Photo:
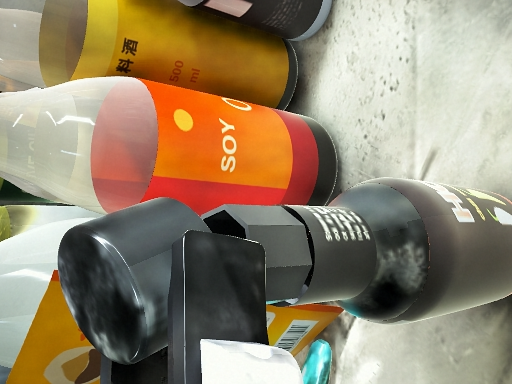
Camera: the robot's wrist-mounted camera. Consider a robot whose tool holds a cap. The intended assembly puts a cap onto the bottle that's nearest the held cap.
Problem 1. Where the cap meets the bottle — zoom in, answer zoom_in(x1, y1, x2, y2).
zoom_in(40, 134, 290, 384)
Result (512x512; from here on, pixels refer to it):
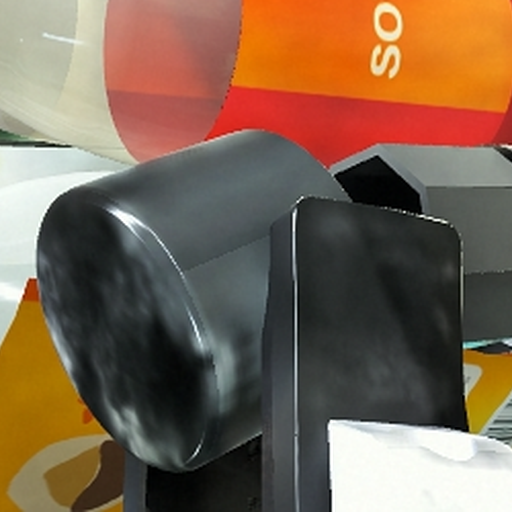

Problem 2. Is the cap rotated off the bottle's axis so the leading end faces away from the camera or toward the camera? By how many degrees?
Away, 4°

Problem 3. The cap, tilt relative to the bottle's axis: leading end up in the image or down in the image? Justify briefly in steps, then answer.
Leading end at [287, 258]
20 mm back along its center line: [149, 321]
If it were straight, that would be at [135, 264]
The difference has a component of 57.5 px down in the image
At about 9.14 px/mm, that's 57.5 / 9.14 = 6.3 mm
Its tail end leans asin(6.3 / 20) = 18° that way, so its leading end points up in the image
Answer: Up

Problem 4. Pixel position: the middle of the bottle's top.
[368, 253]

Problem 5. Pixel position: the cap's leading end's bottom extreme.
[325, 387]

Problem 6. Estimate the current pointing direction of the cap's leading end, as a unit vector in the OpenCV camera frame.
[0.66, -0.26, 0.71]

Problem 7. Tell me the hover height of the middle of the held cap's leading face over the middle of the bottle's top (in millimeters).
12.2 mm

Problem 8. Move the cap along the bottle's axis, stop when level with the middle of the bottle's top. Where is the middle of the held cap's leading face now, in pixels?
[366, 254]
